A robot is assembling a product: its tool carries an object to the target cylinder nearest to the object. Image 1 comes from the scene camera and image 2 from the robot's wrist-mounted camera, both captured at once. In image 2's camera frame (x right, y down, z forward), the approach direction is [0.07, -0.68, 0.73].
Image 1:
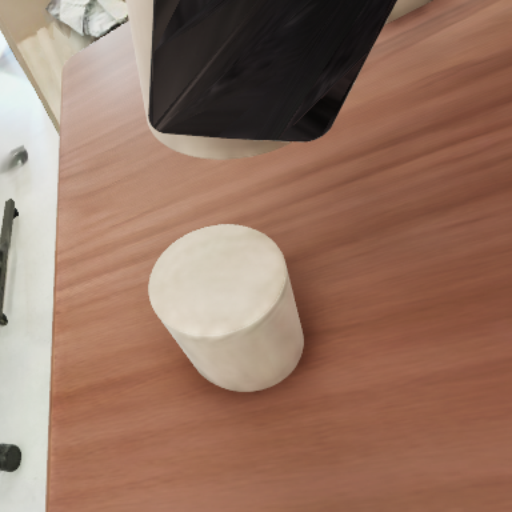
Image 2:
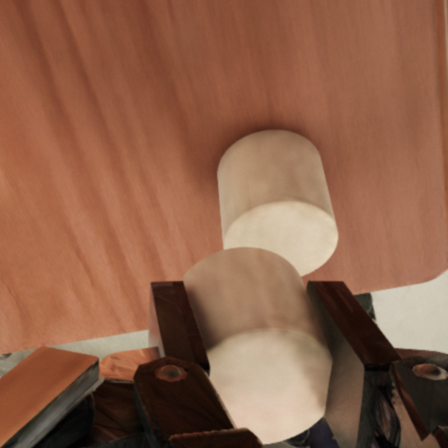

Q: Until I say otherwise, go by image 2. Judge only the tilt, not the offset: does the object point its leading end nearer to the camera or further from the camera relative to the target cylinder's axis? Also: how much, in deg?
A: 13° further
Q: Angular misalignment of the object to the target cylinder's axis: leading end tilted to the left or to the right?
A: left
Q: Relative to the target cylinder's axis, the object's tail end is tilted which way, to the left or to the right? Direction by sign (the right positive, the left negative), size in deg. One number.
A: 6
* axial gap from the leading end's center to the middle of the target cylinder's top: 29.3 mm
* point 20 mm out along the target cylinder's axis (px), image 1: [181, 210]
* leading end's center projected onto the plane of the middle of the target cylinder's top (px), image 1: [262, 217]
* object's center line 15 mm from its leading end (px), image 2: [250, 343]
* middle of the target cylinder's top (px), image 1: [210, 274]
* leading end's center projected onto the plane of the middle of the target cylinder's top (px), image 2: [228, 212]
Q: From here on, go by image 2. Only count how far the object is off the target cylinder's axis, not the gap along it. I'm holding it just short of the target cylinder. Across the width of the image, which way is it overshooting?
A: To the left.
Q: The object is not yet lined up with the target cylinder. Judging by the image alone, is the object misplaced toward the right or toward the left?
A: Toward the left
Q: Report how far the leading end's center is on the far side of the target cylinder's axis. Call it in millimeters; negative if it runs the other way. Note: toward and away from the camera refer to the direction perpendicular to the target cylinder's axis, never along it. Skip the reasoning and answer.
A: -13.2
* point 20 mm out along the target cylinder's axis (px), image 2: [290, 302]
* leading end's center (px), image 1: [232, 100]
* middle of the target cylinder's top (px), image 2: [280, 243]
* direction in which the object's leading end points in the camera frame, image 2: [0.01, -0.48, 0.87]
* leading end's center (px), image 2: [238, 301]
